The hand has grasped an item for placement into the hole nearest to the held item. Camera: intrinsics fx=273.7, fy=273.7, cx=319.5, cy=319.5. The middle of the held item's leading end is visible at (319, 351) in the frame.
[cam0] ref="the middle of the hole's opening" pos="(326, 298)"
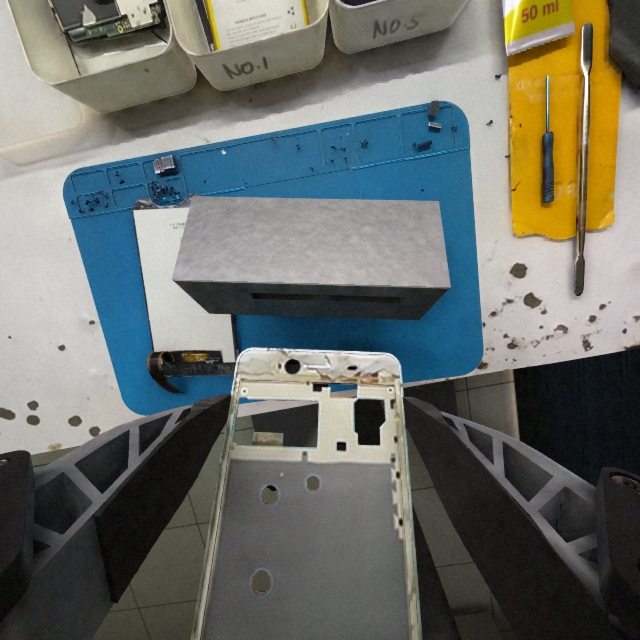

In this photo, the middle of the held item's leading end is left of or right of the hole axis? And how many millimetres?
Left, 2.3 mm
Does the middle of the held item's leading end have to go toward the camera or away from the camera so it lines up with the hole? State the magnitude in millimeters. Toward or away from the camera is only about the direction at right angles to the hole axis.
Toward, 0.5 mm
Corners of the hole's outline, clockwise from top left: (249, 292), (404, 297), (400, 303), (252, 298)
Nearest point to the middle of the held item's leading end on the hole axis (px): (324, 351)
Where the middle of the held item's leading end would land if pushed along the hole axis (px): (321, 298)
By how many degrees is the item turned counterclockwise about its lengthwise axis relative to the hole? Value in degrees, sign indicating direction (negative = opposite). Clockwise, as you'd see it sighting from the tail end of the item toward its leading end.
-2
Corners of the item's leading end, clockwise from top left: (245, 346), (393, 352), (390, 356), (248, 350)
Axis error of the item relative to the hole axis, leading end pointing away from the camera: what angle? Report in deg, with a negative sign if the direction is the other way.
4
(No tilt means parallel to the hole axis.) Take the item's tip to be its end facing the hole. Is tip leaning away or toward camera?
away
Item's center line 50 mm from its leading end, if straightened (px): (314, 471)
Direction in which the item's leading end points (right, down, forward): [0.04, -0.92, 0.40]
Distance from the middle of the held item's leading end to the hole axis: 2.4 mm
